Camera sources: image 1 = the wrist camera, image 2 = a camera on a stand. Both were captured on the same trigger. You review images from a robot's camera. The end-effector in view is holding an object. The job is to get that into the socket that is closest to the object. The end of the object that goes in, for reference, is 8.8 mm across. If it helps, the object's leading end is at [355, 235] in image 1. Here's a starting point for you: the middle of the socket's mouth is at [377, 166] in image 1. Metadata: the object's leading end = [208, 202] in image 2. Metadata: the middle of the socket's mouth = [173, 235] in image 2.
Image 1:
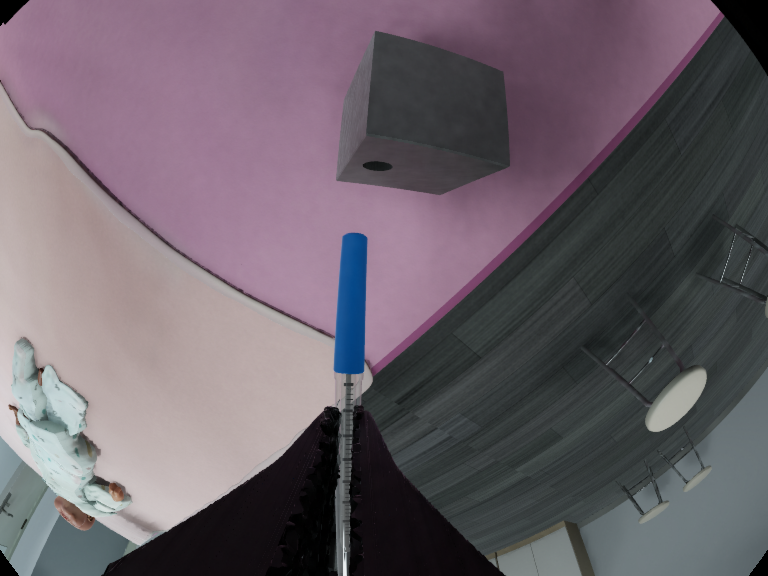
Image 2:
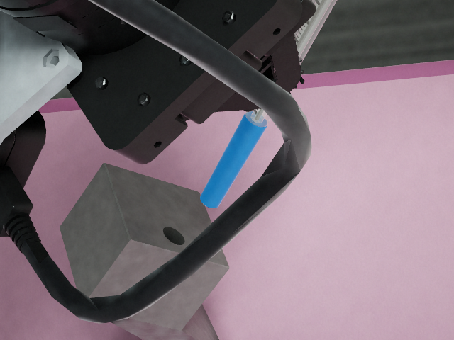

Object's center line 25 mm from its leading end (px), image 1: [350, 317]
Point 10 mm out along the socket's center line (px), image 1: [375, 195]
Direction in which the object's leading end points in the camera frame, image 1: [0.04, -0.99, 0.10]
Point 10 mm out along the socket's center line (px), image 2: [187, 217]
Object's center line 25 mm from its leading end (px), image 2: [237, 152]
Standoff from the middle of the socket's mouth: 23.2 mm
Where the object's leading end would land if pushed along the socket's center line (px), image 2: [176, 246]
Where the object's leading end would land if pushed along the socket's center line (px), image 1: [359, 163]
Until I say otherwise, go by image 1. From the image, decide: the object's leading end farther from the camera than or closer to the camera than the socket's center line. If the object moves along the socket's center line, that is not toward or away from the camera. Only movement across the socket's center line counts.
Closer
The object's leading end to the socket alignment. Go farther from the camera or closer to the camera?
Farther
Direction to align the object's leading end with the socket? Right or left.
Right
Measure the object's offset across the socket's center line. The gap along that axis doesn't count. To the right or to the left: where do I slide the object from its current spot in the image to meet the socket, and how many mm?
To the right, 5.7 mm
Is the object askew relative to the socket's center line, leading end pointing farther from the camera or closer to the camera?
Farther
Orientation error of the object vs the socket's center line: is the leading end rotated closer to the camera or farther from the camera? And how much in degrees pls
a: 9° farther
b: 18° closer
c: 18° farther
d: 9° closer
a
